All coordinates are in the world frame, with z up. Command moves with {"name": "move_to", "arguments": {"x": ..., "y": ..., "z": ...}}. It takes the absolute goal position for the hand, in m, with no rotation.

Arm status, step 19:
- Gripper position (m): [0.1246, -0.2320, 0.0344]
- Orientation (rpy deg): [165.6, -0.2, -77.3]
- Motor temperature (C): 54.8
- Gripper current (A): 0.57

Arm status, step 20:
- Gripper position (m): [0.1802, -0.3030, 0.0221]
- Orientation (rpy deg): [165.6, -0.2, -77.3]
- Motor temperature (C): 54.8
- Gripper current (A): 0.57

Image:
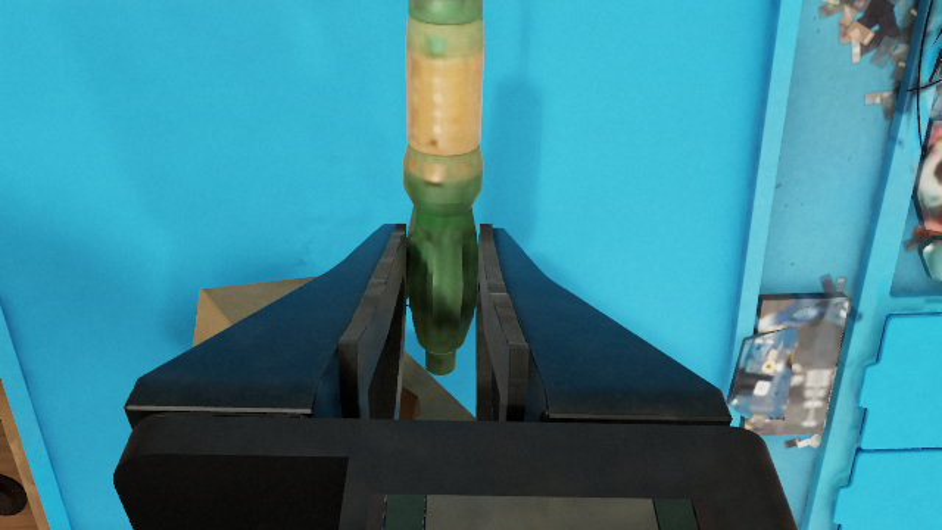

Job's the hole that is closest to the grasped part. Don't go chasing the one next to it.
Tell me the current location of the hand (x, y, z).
[0.1802, -0.3030, 0.0221]
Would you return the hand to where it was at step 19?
{"name": "move_to", "arguments": {"x": 0.1246, "y": -0.2320, "z": 0.0344}}
